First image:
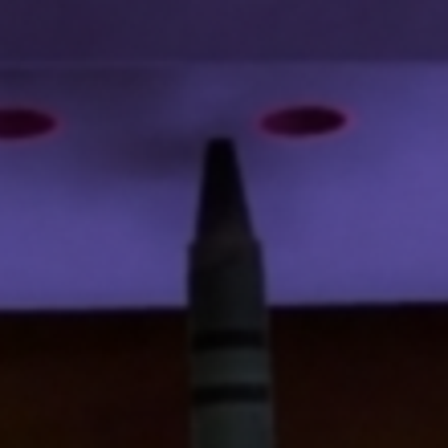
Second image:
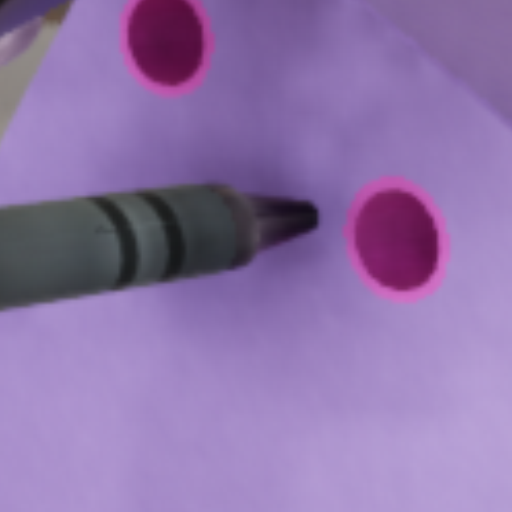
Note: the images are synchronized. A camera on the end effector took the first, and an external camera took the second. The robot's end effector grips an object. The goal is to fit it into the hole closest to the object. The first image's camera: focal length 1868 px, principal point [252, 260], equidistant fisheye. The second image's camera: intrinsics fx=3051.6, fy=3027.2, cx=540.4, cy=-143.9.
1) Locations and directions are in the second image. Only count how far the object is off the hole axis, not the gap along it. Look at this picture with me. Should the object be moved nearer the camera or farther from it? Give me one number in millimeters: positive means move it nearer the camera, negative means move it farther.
+8.5 mm

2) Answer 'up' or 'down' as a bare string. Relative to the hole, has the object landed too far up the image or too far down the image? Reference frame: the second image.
up
